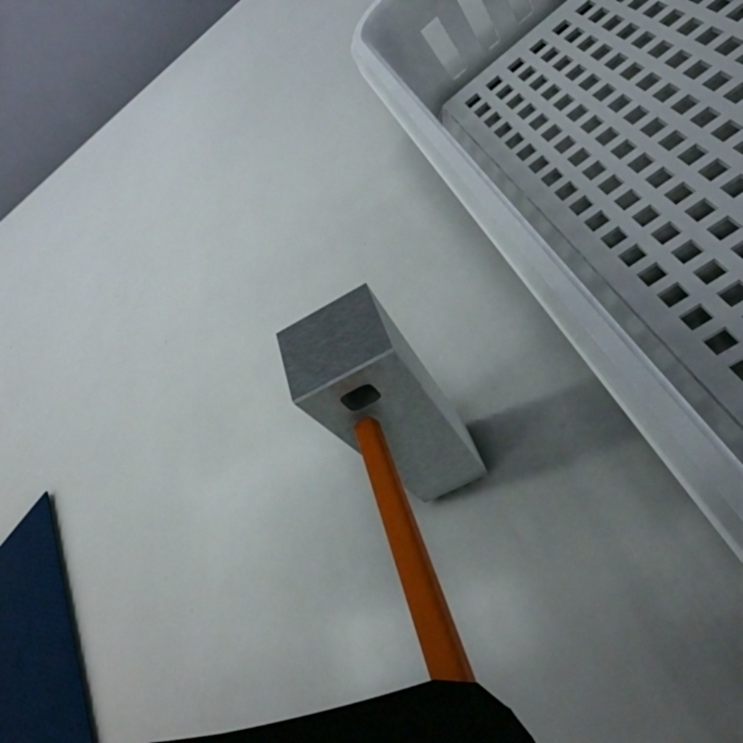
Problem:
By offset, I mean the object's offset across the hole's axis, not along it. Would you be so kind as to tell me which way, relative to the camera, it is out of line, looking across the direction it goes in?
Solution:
Away from the camera
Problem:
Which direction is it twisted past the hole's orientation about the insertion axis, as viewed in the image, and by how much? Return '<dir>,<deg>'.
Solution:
counterclockwise,6.9
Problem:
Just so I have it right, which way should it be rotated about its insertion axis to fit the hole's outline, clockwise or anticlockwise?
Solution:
Clockwise
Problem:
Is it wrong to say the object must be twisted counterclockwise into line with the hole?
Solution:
Yes
